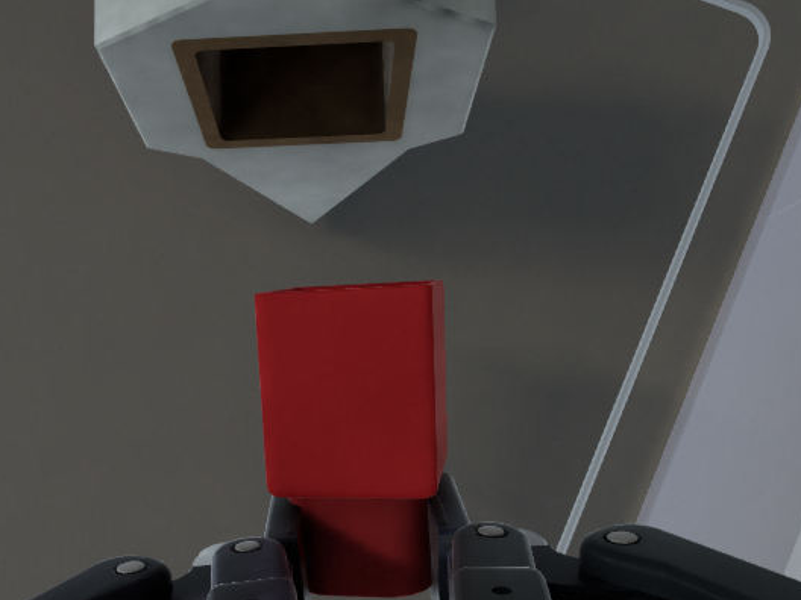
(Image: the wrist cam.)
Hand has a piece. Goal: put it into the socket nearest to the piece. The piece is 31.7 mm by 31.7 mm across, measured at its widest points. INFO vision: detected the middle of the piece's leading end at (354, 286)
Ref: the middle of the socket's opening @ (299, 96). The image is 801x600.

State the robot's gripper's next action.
Swing the piece's tail end 17° nearer to the camera, pivoting on its leading end. Turn it 11° clockwise, as seen from its tail end. Shift the piece 10 mm to the left. Then push it straight in.
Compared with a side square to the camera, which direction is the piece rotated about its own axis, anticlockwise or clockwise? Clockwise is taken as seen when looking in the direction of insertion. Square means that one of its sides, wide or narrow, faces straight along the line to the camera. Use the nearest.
Anticlockwise
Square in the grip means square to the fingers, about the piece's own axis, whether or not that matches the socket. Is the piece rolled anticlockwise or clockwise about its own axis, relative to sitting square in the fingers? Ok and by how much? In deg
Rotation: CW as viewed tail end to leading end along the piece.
Anticlockwise, 10°
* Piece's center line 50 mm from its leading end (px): (365, 536)
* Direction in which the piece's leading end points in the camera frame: [-0.06, -0.98, -0.19]
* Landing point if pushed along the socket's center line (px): (348, 92)
